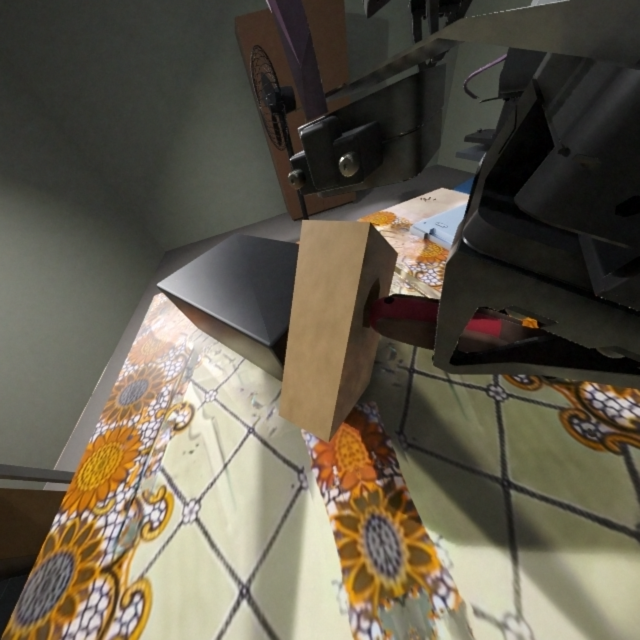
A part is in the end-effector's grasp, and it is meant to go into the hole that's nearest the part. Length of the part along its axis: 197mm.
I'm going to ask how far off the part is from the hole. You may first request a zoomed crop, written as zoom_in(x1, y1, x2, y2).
zoom_in(320, 210, 530, 420)
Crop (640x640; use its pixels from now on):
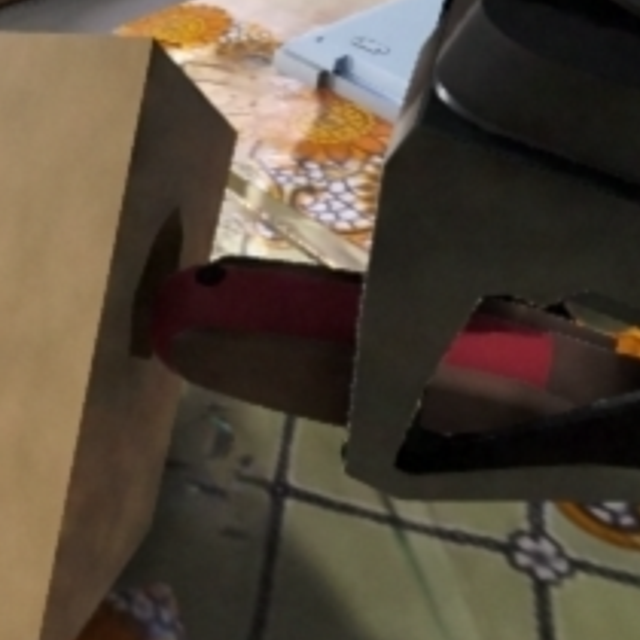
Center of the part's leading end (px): (161,314)
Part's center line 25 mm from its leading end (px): (284,339)
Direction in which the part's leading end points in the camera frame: [-0.82, -0.21, 0.53]
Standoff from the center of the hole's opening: 2 mm
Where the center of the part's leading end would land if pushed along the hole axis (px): (152,312)
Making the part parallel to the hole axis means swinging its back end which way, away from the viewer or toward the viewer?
Away
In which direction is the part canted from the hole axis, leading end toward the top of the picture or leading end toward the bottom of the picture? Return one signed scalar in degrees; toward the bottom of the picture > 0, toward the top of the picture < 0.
1
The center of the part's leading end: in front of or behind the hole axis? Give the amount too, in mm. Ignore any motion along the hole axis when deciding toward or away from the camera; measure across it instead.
Hard to tell from this view: somewhere between 8 mm in front and 4 mm behind. I'd look again from closer, or from another side.
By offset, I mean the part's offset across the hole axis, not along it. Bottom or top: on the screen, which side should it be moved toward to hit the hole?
top
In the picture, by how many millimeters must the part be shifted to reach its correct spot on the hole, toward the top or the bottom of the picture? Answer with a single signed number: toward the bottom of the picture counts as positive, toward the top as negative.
-5 mm
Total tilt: 6°
